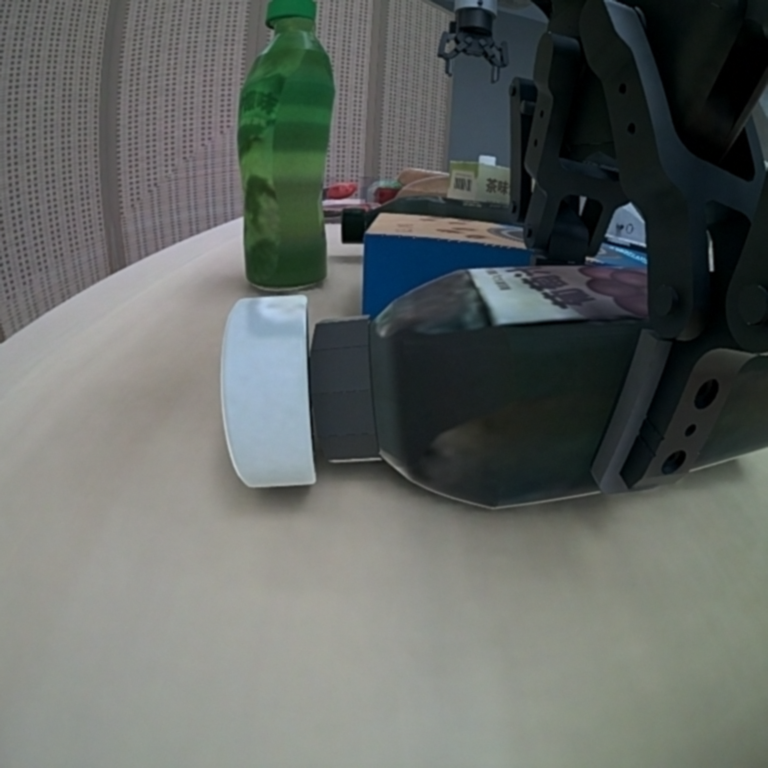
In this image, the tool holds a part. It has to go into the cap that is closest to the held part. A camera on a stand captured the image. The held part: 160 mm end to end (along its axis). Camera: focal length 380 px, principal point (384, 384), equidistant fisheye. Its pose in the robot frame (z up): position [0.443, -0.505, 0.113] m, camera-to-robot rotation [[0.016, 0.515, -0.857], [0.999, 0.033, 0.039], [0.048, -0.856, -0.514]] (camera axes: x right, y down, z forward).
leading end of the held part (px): (327, 391)
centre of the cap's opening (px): (309, 389)
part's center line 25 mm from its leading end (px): (425, 383)
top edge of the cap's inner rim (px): (306, 306)
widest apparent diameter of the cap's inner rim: 170 px
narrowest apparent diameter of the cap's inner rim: 5 px
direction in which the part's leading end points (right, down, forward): [-0.99, 0.08, 0.05]
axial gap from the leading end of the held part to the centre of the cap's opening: 4.5 mm
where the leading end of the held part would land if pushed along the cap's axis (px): (310, 392)
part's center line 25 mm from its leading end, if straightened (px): (421, 386)
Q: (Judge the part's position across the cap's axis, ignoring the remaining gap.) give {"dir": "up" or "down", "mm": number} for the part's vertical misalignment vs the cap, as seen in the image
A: {"dir": "down", "mm": 0.7}
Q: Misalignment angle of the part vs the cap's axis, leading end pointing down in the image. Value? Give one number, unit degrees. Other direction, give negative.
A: 1.9
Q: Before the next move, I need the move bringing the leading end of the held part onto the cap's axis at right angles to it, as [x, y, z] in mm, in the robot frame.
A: [8.6, 1.3, 6.2]
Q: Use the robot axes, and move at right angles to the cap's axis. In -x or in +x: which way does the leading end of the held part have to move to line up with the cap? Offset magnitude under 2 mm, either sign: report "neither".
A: +x
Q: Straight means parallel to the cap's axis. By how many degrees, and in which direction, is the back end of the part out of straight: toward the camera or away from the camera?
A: 13.0°, toward the camera
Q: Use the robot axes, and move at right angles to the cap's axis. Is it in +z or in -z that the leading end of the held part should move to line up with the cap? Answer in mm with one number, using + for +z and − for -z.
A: 6.2
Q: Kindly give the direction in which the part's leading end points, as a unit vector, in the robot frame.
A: [-0.02, -0.99, -0.15]
